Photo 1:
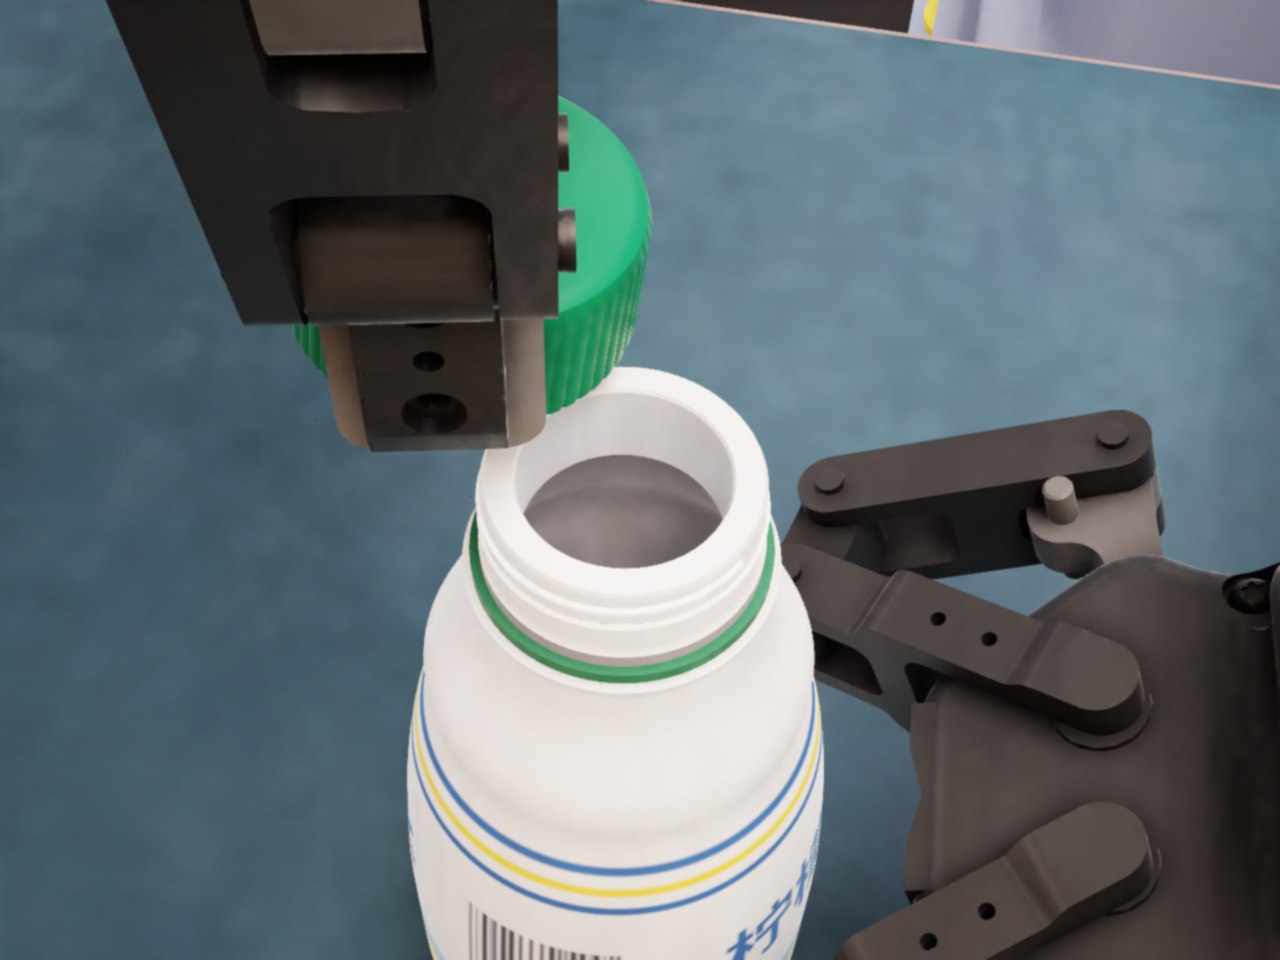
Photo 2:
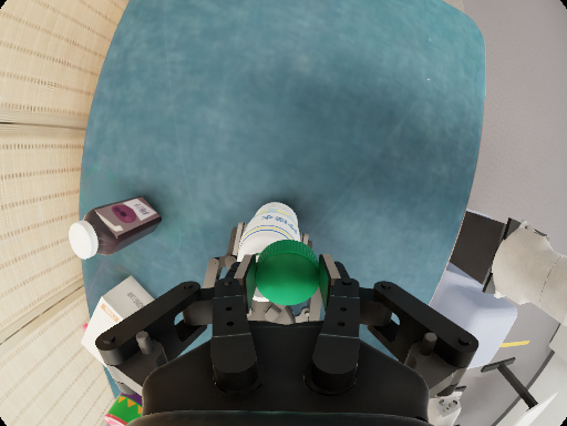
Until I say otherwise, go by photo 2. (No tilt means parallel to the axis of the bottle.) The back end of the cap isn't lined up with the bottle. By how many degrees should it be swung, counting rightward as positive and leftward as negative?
-1.6°
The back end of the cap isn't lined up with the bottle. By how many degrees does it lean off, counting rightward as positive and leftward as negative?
+1.6°
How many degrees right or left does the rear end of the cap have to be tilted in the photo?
1.6° left.
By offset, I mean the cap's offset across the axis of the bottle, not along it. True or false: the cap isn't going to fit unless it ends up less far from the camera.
False
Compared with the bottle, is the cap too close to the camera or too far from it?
Too close
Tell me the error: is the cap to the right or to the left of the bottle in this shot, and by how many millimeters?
To the right, 16.8 millimeters
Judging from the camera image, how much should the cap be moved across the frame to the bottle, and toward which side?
16.8 mm toward the left
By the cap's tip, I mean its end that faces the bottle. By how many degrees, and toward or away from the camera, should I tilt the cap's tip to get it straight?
6.5 degrees, away from the camera.
